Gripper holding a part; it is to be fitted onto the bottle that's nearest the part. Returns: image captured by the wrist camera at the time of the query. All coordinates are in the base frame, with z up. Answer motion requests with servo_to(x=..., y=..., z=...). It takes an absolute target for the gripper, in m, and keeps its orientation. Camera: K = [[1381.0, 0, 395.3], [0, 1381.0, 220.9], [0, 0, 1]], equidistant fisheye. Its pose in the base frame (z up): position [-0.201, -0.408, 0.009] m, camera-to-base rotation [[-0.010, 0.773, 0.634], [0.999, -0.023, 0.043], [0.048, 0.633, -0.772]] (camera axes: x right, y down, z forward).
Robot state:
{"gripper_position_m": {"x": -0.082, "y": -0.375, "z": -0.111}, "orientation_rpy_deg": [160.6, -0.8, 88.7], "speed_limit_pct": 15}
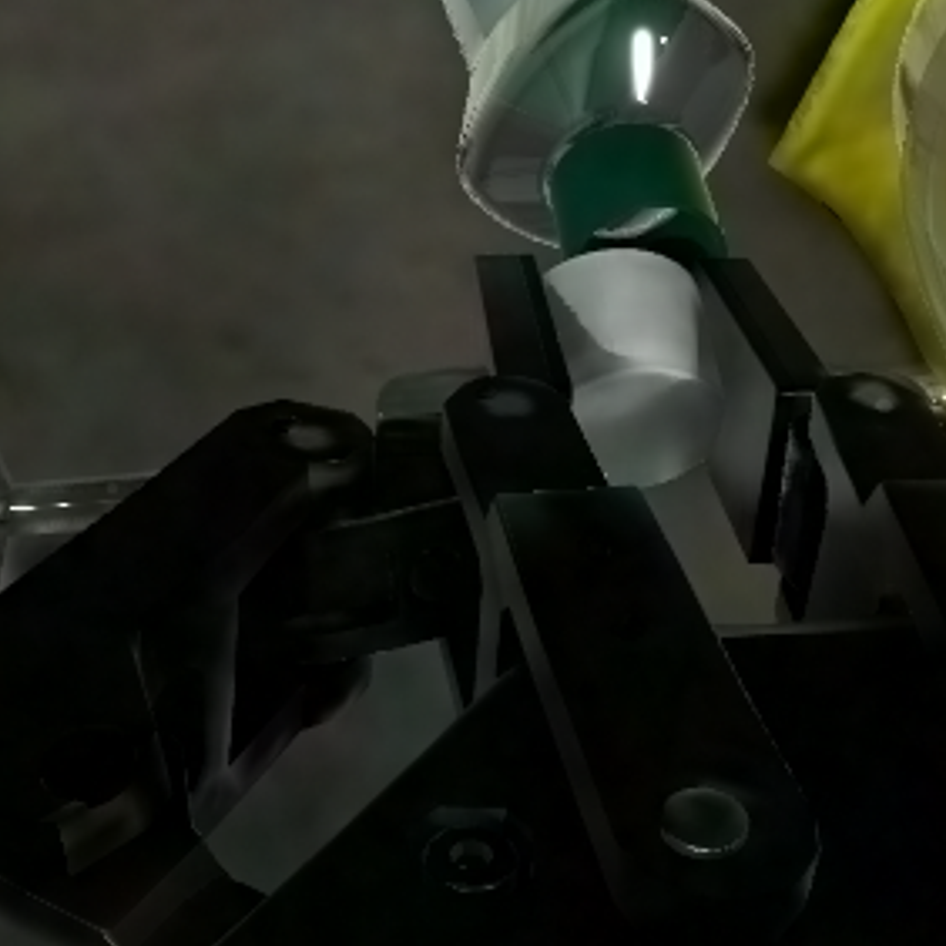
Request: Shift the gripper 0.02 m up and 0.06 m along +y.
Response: servo_to(x=-0.082, y=-0.315, z=-0.091)

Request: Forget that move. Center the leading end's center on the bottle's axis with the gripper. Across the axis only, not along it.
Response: servo_to(x=-0.086, y=-0.370, z=-0.111)
